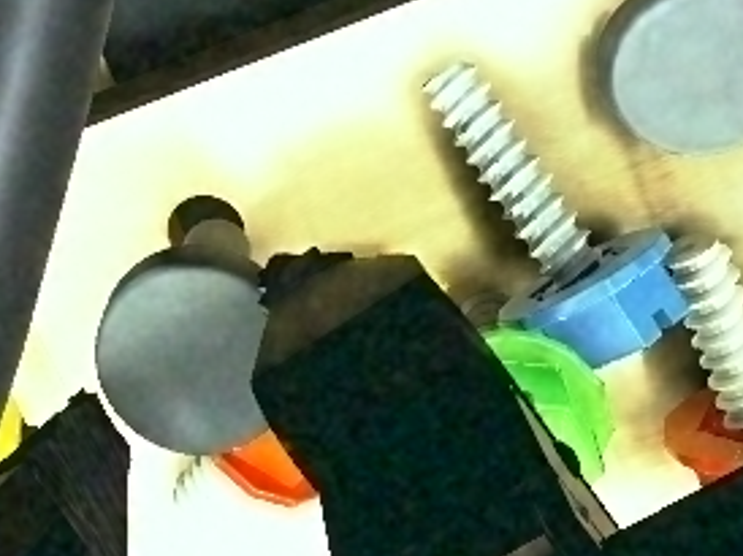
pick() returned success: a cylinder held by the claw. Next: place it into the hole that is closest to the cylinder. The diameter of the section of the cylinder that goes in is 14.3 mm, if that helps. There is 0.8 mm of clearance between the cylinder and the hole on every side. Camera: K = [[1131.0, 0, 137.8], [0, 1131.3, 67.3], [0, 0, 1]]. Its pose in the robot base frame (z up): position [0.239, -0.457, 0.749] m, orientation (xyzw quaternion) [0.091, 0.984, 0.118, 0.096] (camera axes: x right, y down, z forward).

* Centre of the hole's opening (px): [205, 232]
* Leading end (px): [217, 251]
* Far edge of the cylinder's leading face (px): [208, 283]
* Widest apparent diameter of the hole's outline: 78 px
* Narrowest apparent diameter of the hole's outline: 71 px
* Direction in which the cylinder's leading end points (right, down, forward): [0.13, -0.16, 0.98]
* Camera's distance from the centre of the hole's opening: 23.7 cm
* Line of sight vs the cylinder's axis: 19°
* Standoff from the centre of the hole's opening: 3.4 mm
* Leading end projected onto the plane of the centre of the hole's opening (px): [218, 244]
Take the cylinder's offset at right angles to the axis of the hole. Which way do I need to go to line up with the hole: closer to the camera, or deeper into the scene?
Closer to the camera.
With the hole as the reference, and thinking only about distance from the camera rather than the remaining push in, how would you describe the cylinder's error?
Further from the camera than the target
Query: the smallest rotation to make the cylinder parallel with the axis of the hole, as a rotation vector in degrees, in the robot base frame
[-5, 3, 0]
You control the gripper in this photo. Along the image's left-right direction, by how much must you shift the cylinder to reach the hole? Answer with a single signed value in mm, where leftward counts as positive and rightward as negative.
+3.3 mm
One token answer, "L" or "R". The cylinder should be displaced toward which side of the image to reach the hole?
L
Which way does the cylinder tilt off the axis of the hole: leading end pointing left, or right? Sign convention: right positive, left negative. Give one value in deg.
-1
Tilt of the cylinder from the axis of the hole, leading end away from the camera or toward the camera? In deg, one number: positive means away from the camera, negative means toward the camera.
6
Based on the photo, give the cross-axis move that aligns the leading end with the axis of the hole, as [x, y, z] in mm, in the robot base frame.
[2.1, -3.1, 0.0]
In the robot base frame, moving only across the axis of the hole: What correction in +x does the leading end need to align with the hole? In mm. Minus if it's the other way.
2.1
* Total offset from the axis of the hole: 3.8 mm
